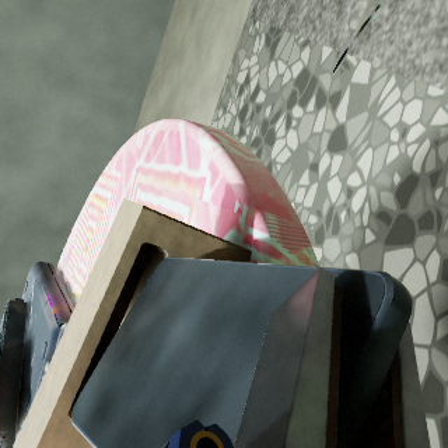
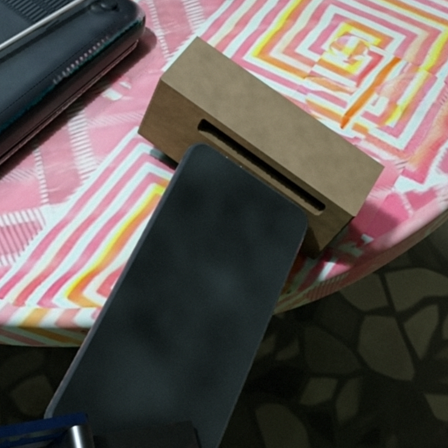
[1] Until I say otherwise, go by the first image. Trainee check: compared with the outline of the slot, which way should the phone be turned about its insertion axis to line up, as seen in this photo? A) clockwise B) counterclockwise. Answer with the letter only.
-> B
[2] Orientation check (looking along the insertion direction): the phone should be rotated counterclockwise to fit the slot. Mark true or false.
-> True
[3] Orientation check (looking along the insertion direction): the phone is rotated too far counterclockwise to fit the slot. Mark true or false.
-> False
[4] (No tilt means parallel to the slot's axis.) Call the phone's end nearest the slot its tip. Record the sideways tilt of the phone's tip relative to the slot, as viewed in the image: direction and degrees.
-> Left, 4°
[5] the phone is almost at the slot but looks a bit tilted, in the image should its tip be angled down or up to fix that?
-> its tip should be angled up.
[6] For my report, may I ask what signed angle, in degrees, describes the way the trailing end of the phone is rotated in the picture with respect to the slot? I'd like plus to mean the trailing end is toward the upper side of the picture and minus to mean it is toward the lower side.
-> +8°
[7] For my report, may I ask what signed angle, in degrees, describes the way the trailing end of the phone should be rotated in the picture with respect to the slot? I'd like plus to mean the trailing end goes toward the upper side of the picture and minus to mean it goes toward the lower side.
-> -8°
